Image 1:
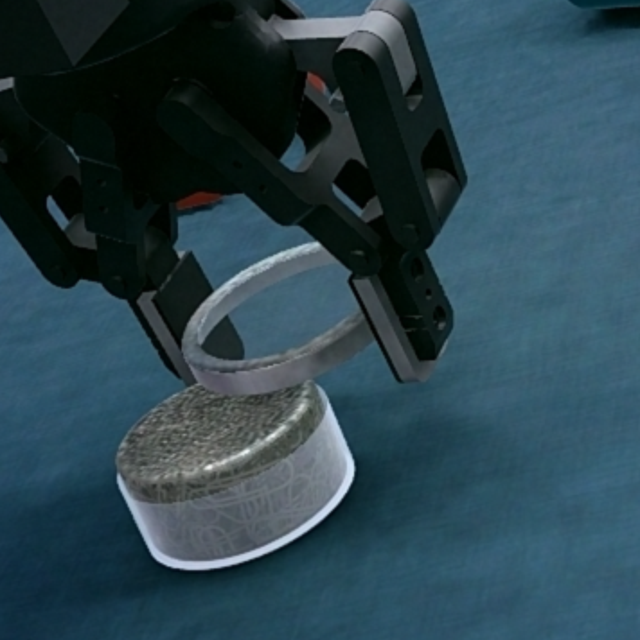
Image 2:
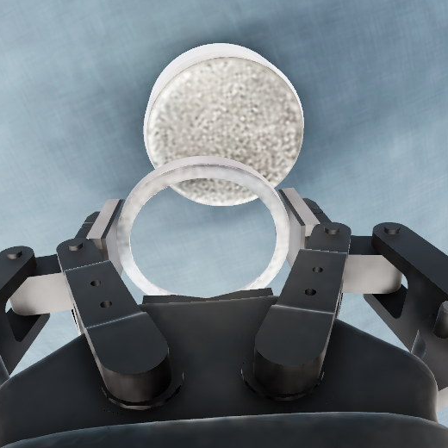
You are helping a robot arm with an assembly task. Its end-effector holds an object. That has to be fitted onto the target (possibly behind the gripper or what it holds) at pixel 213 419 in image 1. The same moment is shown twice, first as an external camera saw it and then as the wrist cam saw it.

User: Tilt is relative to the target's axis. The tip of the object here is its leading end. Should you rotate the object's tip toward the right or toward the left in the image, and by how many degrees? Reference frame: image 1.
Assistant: Toward the left, 3°
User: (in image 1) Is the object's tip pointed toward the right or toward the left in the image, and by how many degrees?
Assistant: Toward the right, 3°
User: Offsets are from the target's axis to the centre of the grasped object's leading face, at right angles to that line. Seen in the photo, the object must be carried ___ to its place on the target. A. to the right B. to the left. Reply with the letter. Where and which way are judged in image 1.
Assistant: B
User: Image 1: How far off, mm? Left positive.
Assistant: -30.5 mm
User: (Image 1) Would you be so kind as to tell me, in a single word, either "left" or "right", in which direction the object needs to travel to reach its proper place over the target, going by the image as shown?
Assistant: left
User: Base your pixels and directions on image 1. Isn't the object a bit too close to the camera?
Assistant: No
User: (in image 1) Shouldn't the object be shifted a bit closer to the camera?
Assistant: Yes
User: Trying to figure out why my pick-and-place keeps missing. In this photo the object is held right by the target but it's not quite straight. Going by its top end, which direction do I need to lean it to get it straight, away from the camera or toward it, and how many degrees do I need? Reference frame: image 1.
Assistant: Away from the camera, 4°
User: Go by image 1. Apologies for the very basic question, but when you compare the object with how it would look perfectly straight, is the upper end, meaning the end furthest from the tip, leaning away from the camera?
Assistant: No
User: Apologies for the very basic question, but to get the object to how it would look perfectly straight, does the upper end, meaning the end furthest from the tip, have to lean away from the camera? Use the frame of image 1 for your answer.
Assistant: Yes
